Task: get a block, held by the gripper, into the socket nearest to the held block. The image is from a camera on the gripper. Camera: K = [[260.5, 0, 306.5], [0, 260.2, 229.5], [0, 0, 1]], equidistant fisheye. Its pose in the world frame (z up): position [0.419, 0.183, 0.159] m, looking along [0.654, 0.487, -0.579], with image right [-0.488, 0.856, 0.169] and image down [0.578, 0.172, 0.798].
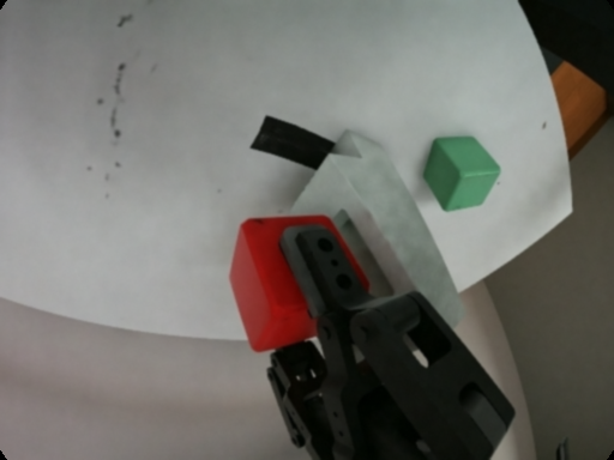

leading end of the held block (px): (330, 275)
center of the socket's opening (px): (339, 273)
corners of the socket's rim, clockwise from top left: (343, 206), (396, 294), (335, 329), (298, 258)
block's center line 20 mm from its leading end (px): (298, 282)
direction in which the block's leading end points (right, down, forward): [0.86, -0.07, 0.51]
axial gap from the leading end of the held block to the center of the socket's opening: 7.0 mm
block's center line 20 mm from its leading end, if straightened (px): (301, 284)
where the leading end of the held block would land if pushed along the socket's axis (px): (339, 273)
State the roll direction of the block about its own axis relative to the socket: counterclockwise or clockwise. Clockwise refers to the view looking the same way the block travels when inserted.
counterclockwise
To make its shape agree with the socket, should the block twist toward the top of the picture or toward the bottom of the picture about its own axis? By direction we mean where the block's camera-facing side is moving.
down
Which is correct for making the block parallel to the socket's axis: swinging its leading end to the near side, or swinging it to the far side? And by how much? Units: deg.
7 deg to the far side
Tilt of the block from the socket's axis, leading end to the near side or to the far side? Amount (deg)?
7 deg to the near side
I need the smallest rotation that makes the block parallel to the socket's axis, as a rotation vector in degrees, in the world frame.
[-6, -2, -5]
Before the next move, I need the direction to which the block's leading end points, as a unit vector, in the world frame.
[-0.12, 0.97, -0.20]
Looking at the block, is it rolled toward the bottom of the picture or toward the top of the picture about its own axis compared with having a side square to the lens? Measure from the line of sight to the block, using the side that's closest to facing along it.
up
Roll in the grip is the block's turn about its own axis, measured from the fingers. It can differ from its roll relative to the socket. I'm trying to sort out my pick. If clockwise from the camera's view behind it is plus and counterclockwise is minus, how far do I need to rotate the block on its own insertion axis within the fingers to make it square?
7°
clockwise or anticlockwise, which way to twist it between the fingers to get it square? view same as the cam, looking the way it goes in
clockwise
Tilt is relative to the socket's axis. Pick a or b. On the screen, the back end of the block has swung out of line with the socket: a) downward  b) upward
b
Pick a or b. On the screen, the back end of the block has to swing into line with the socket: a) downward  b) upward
a
